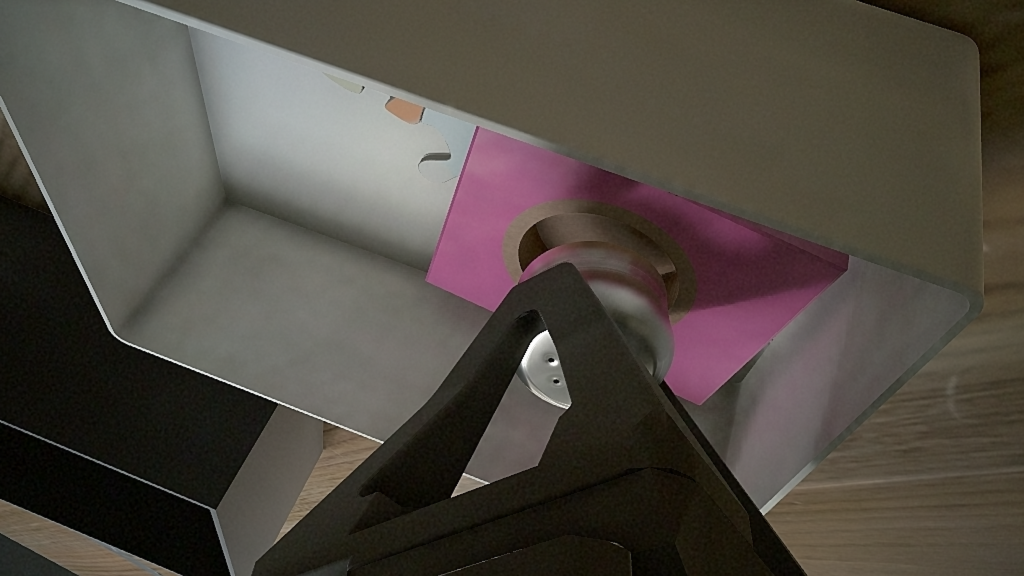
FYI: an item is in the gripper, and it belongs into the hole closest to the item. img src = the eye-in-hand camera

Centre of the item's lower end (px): (590, 301)
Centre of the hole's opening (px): (596, 273)
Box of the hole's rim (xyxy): [518, 212, 678, 325]
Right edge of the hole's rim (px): (675, 300)
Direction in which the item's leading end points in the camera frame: [0.08, -0.64, 0.77]
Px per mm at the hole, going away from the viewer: 2.8
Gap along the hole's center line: 6.7 mm
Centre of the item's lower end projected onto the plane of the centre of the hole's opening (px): (598, 278)
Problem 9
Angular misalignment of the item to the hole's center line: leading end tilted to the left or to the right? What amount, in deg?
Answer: Left, 12°
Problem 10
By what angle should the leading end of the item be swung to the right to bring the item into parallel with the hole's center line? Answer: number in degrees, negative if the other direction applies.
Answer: 12
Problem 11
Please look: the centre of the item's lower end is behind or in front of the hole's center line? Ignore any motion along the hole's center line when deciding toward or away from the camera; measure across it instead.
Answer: Behind
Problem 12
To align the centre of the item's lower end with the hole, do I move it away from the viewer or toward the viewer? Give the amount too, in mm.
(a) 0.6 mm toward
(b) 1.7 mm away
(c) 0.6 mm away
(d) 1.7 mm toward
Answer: d
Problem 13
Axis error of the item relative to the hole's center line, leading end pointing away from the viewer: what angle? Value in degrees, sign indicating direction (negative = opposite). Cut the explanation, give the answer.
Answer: 14
